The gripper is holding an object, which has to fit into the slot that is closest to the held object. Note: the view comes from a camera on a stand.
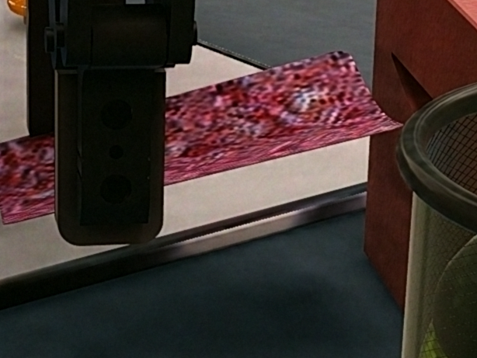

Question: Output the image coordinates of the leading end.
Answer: [378, 97]
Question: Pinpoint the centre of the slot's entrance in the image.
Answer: [423, 107]
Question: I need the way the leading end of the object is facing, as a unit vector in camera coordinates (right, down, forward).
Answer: [0.95, -0.26, 0.16]
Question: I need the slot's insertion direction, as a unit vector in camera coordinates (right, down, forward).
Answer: [0.96, -0.05, 0.26]
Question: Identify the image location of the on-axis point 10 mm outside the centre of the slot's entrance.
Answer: [380, 109]
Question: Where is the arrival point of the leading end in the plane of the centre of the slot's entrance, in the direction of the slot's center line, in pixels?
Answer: [420, 96]
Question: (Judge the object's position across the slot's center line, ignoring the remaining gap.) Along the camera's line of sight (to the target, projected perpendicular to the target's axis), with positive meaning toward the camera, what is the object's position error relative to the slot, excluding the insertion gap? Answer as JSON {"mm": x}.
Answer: {"mm": -2}
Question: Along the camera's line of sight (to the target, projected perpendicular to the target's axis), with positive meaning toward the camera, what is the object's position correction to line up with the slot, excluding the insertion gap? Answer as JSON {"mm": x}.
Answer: {"mm": 2}
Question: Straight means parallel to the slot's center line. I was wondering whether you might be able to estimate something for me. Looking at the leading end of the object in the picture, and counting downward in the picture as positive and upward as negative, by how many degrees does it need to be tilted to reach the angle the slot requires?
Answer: +12°
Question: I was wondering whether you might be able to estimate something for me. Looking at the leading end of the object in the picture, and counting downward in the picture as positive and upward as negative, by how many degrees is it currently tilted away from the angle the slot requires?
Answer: -12°
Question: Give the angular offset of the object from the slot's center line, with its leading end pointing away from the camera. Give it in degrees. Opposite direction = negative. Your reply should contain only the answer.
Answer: -5
